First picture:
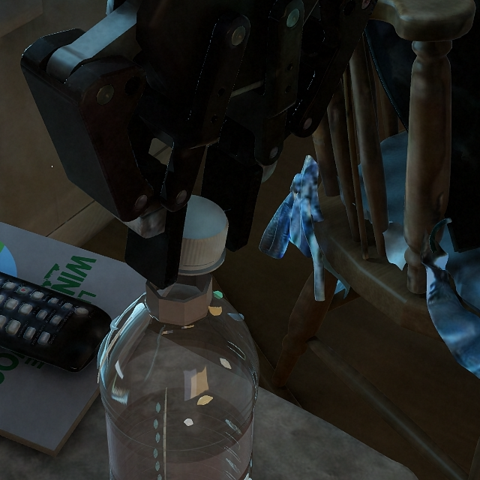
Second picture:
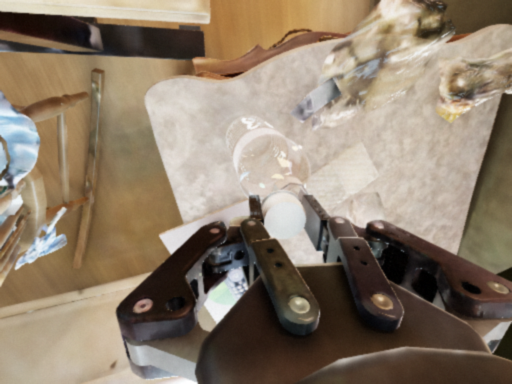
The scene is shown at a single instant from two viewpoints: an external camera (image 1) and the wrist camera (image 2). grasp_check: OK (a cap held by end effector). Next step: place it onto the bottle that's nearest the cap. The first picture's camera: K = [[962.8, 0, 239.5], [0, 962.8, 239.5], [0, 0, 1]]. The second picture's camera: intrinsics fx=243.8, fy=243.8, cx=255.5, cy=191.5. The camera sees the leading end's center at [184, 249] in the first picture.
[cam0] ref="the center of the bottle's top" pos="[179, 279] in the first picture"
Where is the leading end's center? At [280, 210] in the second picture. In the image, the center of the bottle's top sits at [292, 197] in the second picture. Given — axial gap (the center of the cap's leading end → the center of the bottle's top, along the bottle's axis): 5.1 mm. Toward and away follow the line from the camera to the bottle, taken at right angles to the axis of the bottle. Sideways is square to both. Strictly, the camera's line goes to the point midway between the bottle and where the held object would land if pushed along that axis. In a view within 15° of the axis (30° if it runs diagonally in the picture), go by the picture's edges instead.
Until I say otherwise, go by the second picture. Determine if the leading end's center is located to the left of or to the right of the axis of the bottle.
left
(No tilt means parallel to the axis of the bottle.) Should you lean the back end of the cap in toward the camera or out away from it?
away
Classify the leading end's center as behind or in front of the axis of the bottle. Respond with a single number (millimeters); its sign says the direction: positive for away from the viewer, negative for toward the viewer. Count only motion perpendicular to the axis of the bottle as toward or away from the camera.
0.4
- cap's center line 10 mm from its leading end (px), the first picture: [188, 228]
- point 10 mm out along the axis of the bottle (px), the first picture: [178, 259]
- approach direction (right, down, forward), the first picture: [-0.04, 0.76, 0.65]
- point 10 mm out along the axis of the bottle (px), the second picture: [296, 204]
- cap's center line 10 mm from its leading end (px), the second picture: [283, 216]
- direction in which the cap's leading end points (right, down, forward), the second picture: [-0.07, -0.37, 0.93]
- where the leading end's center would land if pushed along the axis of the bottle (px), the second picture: [278, 206]
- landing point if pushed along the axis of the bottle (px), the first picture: [184, 259]
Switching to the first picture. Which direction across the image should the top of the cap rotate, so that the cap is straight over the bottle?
Left
